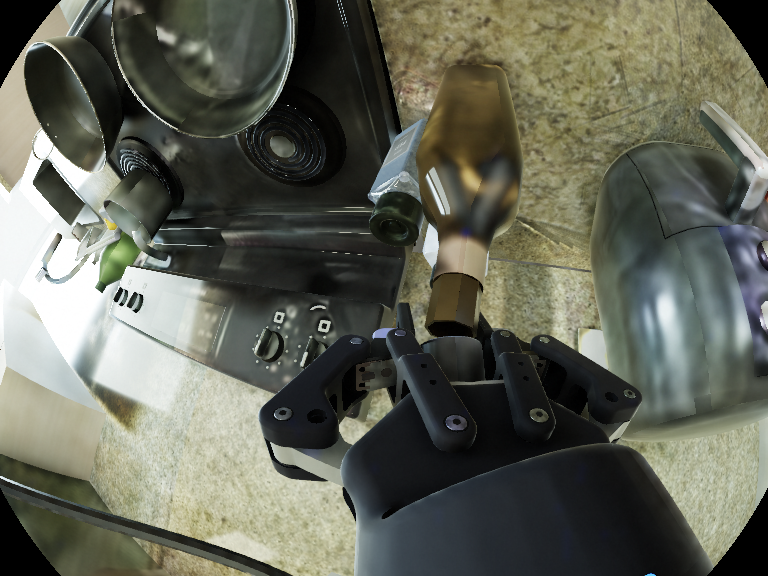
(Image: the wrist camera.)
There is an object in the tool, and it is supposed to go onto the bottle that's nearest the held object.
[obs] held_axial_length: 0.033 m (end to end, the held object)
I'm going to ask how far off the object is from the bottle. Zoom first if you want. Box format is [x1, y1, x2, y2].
[400, 310, 510, 420]
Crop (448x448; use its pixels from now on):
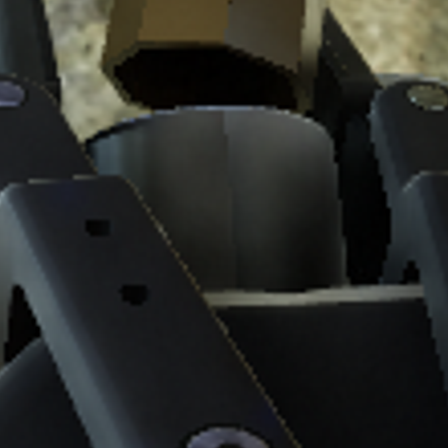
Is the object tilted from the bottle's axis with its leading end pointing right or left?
left
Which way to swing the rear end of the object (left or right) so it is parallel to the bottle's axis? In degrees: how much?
left, 14 deg
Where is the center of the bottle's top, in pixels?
(206, 88)
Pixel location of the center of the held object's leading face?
(199, 150)
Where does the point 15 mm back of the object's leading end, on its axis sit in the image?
(207, 277)
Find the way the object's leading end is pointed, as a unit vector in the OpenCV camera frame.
[0.02, -0.86, 0.52]
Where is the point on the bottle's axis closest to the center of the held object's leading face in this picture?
(195, 150)
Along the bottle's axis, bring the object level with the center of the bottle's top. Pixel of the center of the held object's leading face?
(210, 89)
